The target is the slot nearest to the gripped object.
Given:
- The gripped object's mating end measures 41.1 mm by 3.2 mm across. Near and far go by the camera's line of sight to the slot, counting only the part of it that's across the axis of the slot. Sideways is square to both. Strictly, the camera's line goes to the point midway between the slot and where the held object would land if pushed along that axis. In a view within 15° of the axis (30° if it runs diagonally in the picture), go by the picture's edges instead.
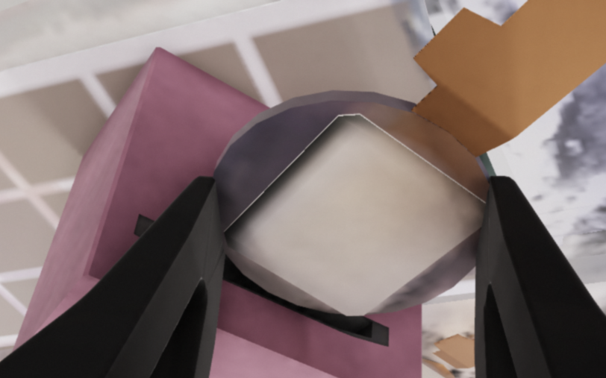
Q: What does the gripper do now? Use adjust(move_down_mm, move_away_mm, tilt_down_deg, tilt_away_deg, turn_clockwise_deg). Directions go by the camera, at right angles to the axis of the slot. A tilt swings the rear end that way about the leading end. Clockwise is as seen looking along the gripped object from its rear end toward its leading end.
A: adjust(-0.3, 2.2, 3, -4, -5)
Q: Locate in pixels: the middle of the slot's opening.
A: (271, 287)
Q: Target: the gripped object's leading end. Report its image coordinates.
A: (272, 288)
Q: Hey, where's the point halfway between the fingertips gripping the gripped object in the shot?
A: (349, 204)
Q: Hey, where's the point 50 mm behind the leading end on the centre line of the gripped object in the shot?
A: (489, 86)
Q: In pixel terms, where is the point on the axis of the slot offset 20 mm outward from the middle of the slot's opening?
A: (341, 230)
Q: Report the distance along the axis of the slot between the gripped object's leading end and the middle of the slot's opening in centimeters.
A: 0.2 cm
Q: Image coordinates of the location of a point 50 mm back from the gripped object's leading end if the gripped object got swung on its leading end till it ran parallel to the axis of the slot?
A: (492, 110)
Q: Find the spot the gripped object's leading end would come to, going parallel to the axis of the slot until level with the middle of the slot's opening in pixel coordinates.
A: (264, 294)
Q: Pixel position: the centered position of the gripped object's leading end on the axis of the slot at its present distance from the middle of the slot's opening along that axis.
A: (278, 281)
